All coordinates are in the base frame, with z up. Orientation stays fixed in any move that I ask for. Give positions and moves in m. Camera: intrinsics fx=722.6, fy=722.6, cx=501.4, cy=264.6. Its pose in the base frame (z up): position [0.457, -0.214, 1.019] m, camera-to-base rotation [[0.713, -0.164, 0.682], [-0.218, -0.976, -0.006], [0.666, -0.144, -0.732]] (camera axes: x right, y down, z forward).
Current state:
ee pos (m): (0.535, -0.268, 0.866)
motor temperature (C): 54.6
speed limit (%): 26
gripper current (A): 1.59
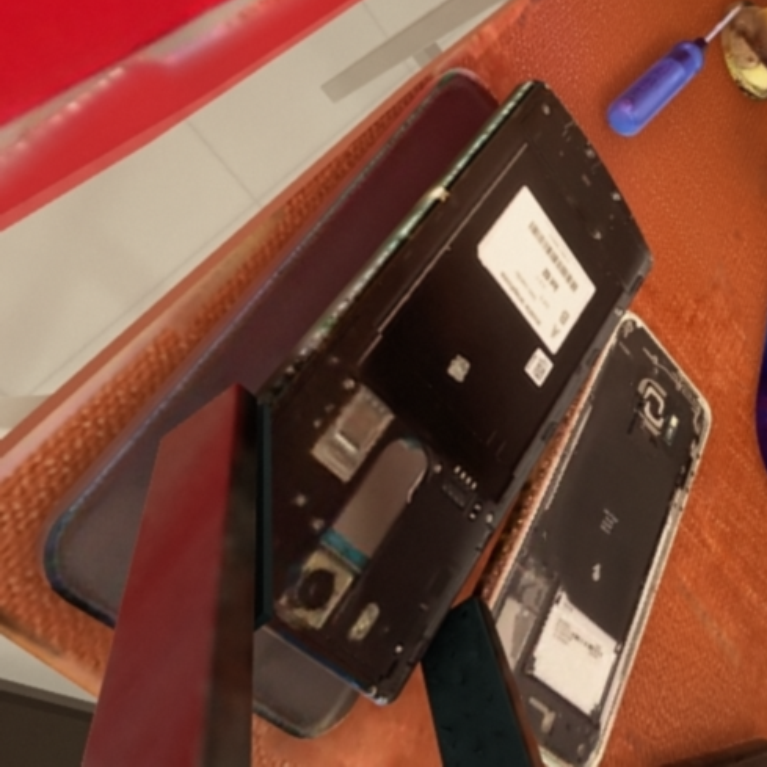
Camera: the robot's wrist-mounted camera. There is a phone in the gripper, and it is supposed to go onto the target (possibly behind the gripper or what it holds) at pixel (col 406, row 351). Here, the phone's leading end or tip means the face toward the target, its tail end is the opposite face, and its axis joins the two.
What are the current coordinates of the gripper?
(0.535, -0.268, 0.866)
